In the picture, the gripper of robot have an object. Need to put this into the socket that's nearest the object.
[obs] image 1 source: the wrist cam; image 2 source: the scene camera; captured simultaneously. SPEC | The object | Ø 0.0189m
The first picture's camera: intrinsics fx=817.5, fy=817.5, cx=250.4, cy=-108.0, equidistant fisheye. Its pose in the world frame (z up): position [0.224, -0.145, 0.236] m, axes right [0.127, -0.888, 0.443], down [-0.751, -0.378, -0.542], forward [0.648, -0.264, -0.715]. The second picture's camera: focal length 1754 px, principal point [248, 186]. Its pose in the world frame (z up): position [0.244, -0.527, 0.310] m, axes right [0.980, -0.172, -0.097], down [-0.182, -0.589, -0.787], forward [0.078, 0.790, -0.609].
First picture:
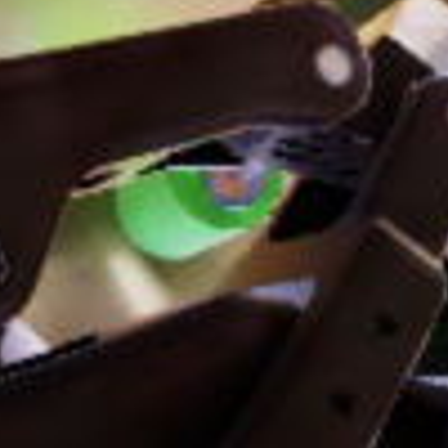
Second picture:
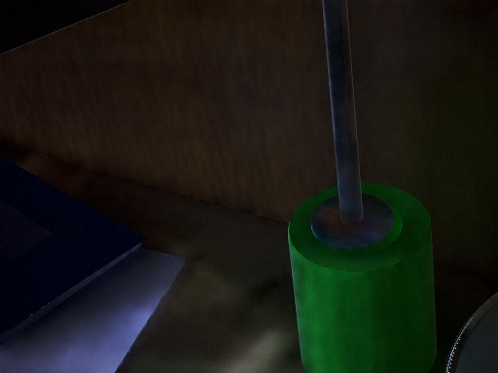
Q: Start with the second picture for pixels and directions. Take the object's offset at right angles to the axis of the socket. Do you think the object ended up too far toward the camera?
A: Yes

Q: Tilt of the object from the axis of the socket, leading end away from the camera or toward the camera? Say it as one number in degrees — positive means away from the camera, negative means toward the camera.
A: 2

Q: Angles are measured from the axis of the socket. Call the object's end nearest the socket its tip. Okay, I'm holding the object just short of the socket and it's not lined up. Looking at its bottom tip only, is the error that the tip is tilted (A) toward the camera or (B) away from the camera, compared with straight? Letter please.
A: B
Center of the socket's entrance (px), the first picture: [225, 167]
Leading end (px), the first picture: [230, 173]
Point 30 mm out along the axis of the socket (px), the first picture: [281, 131]
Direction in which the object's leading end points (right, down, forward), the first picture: [-0.47, 0.53, 0.71]
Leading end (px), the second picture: [352, 224]
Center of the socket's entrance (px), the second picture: [359, 225]
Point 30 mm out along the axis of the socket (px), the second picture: [351, 120]
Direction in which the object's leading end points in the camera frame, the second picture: [0.10, 0.77, 0.63]
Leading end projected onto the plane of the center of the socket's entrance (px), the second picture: [352, 230]
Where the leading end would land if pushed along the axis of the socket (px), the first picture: [228, 175]

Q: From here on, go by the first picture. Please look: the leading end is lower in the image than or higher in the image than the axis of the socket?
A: Lower

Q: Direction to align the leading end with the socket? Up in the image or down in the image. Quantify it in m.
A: Up, 0.0019 m

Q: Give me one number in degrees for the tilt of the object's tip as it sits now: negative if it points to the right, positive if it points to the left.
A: +2°
